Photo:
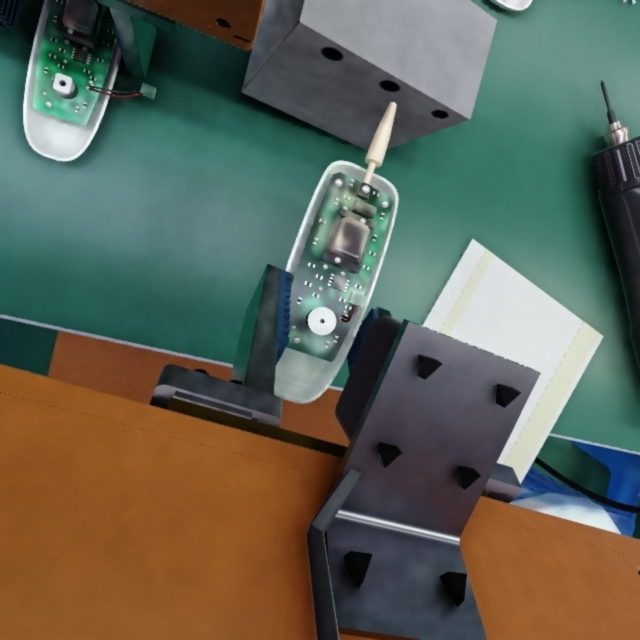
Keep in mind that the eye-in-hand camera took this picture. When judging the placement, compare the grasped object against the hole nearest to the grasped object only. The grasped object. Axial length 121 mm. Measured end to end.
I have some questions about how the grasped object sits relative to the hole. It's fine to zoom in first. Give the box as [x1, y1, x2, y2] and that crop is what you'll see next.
[330, 40, 470, 180]
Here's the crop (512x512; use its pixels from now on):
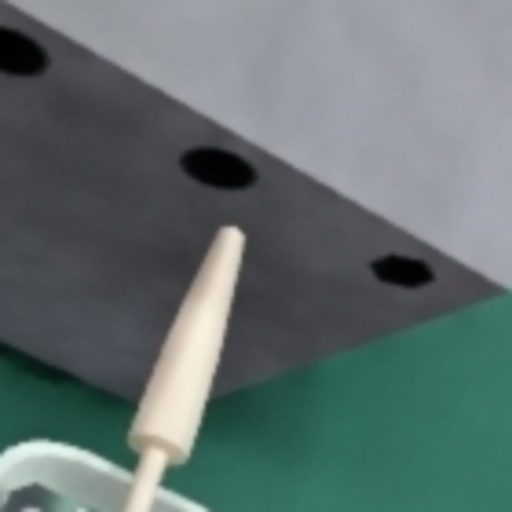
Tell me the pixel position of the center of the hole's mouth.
x=218, y=169
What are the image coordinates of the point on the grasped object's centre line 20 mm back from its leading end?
x=170, y=409
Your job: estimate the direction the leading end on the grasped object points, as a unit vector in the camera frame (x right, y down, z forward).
[0.33, -0.94, 0.04]
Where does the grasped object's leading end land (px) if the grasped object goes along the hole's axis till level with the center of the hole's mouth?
x=254, y=149
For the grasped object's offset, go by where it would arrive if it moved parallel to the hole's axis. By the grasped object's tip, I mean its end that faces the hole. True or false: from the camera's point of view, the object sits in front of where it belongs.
True
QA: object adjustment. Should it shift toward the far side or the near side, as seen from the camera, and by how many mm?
Far side, 5.6 mm
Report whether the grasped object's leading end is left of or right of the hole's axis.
Right
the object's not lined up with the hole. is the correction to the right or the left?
to the left
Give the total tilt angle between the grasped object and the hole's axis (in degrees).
6
